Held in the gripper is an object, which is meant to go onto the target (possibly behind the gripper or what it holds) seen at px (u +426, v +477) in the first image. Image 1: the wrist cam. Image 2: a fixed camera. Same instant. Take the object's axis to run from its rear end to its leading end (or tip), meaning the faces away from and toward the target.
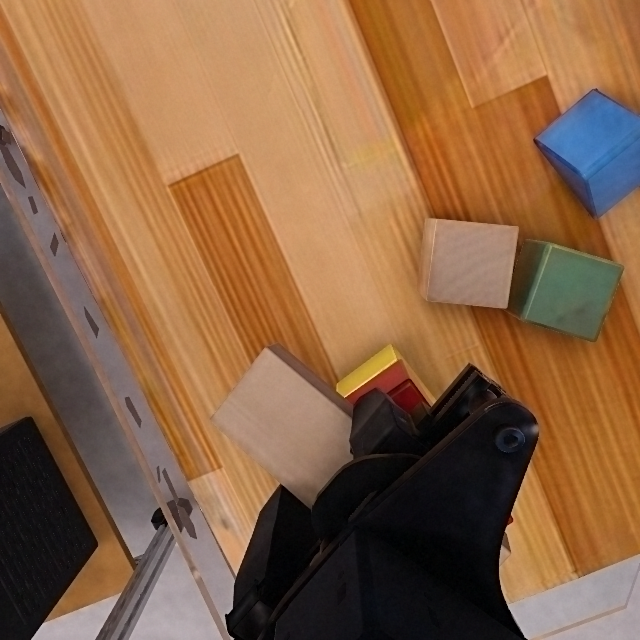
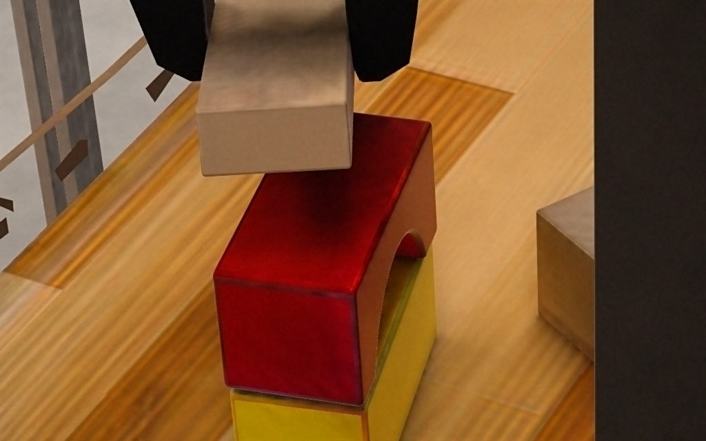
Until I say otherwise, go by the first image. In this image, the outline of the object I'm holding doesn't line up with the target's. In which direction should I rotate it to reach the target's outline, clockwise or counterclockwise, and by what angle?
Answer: Clockwise, 16°.
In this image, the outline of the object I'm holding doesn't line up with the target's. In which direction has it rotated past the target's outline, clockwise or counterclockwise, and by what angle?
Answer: Counterclockwise, 16°.
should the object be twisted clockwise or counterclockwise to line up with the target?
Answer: clockwise
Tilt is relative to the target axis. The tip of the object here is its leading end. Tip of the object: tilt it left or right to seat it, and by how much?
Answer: Left by 8°
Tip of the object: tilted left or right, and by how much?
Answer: Right by 8°
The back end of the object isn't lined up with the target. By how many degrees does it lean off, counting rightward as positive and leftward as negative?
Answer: -8°
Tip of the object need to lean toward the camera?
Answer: Yes
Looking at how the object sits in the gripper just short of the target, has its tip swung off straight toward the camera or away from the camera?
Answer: Its tip has swung 9° away from the camera.
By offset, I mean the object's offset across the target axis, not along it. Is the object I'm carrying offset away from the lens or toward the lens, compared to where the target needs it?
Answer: It's offset toward the lens.
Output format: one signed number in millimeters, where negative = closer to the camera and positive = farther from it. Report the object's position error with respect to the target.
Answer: -11.9
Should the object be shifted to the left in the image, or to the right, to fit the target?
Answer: It should be shifted to the right.
